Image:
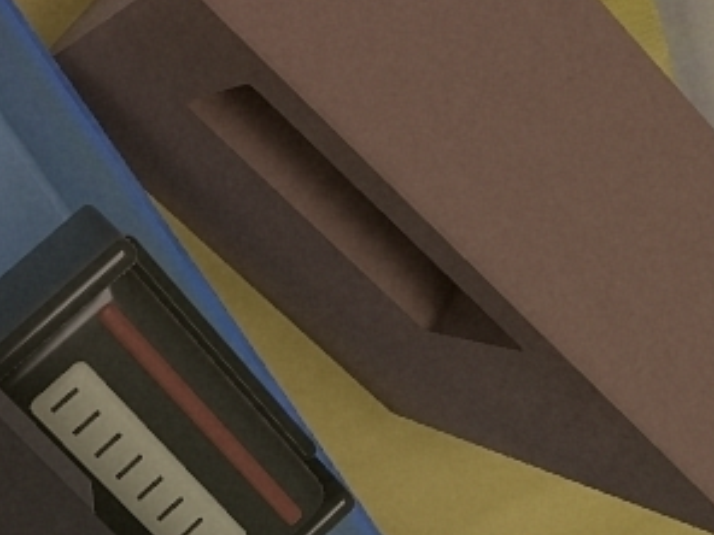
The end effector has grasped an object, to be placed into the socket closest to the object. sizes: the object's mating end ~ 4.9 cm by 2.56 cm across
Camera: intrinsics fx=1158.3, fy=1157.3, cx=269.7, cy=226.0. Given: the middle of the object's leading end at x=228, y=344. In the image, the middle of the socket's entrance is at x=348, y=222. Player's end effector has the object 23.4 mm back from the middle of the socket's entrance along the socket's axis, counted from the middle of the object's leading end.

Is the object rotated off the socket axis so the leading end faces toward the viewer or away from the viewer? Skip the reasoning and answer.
Toward
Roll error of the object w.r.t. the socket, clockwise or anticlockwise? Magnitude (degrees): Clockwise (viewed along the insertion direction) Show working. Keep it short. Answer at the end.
Across its leading end, its midline runs from x=113, y=212 to x=331, y=462
Matched to the socket, that would run from x=110, y=209 to x=337, y=468
So it's rolled about 6° clockwise
Final answer: 6 degrees clockwise
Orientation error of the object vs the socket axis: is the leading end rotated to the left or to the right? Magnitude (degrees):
9 degrees right
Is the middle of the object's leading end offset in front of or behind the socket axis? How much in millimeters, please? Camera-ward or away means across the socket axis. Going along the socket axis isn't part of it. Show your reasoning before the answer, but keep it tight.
Leading end at x=228, y=344, socket at x=348, y=222
Gap along the axis ≈ 23.4 mm
Pushed straight in, it lands at x=334, y=212
Its miss has a component of 1.0 px away from the viewer
Scale that way ≈ 1.89 px/mm
Offset = 1.0 / 1.89 = 0.5 mm
Final answer: 0.5 mm behind
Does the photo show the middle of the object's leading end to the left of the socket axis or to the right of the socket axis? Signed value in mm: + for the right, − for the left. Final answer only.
-2.3
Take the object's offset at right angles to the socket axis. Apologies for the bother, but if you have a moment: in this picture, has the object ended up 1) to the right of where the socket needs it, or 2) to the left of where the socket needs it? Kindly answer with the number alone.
2
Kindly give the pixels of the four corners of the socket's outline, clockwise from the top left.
x=182, y=102, x=249, y=82, x=527, y=352, x=425, y=330
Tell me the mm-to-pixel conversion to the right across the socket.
7.3
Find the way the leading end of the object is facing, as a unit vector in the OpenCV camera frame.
[0.74, -0.66, 0.12]
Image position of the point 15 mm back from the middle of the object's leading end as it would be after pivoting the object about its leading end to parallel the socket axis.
x=156, y=433
